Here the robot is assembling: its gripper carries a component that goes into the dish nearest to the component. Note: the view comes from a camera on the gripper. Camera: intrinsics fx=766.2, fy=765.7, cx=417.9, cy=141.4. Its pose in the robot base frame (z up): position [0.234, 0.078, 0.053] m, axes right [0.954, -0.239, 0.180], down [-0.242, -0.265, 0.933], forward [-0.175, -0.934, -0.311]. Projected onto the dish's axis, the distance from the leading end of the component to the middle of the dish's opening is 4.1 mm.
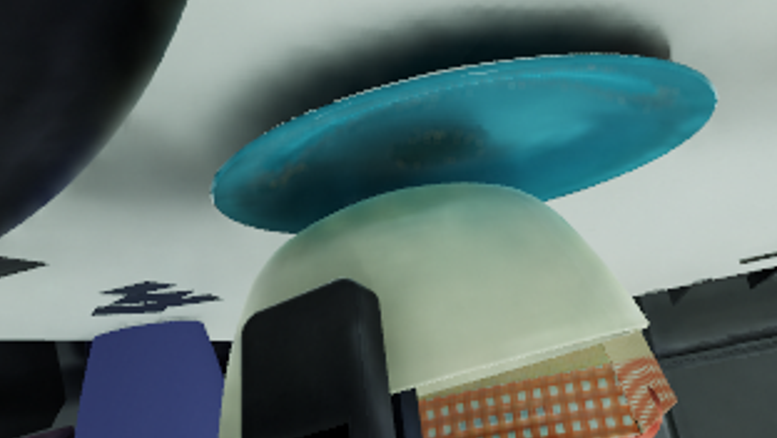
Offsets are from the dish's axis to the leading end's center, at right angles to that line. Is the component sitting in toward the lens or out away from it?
out
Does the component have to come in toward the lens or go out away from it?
in
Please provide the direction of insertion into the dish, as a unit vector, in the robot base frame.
[0.00, 0.00, -1.00]
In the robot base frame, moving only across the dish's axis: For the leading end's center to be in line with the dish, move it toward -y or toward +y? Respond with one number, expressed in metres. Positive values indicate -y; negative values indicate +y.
-0.002
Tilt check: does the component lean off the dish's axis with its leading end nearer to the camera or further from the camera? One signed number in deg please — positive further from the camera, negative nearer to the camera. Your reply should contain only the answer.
1
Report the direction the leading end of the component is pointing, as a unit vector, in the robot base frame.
[-0.08, 0.00, -1.00]
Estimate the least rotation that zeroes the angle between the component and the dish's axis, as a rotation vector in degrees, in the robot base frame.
[0, -5, 0]
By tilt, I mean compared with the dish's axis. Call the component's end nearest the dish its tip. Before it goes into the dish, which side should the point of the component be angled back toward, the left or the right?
It should be angled back toward the right.
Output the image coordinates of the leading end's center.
[391, 210]
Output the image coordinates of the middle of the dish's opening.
[467, 169]
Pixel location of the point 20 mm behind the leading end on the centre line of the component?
[416, 305]
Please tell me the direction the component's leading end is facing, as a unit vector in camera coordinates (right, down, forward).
[-0.26, -0.91, 0.32]
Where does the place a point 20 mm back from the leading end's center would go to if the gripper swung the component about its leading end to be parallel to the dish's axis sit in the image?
[408, 307]
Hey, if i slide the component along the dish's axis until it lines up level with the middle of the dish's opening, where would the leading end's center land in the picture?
[388, 191]
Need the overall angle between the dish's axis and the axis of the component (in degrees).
5
